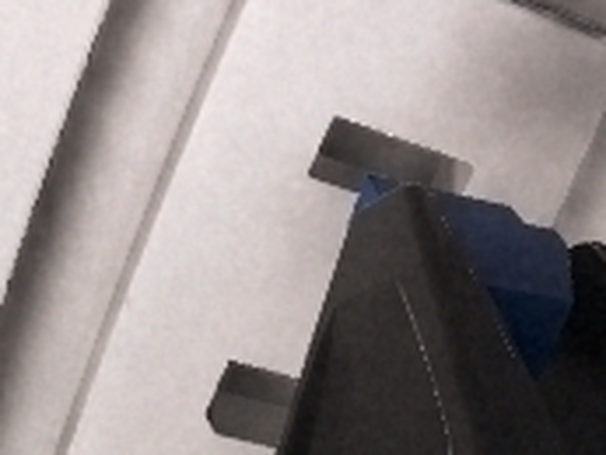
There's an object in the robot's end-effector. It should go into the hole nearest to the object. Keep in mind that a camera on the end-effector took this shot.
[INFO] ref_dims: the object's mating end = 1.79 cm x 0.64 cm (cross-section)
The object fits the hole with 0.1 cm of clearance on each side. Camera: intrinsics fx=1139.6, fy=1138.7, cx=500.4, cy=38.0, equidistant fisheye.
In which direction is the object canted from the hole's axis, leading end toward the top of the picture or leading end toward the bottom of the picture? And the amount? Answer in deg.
Up, 2.3 degrees
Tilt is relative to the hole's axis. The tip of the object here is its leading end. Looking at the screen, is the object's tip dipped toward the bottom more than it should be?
No
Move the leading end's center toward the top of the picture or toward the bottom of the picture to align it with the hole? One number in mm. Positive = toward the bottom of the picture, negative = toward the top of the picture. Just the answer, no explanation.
+2
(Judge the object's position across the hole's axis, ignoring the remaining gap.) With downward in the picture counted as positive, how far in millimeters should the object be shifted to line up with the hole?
+2 mm
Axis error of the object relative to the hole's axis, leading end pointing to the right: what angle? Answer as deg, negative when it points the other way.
+0.1
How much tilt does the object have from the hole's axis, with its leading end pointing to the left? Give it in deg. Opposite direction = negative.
-0.1
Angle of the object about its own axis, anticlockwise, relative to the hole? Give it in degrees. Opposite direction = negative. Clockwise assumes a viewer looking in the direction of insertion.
+5.3
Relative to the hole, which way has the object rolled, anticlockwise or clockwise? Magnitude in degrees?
Anticlockwise, 5.3 degrees
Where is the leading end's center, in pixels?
(430, 215)
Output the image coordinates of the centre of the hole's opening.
(394, 170)
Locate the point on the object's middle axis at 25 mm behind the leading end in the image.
(507, 329)
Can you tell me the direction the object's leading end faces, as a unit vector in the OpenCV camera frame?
[-0.34, -0.29, 0.90]
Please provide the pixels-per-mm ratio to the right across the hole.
7.8
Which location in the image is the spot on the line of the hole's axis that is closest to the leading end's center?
(435, 228)
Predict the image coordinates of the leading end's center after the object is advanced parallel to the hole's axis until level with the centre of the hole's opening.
(389, 159)
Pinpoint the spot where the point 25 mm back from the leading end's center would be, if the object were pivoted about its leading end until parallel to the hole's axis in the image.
(508, 320)
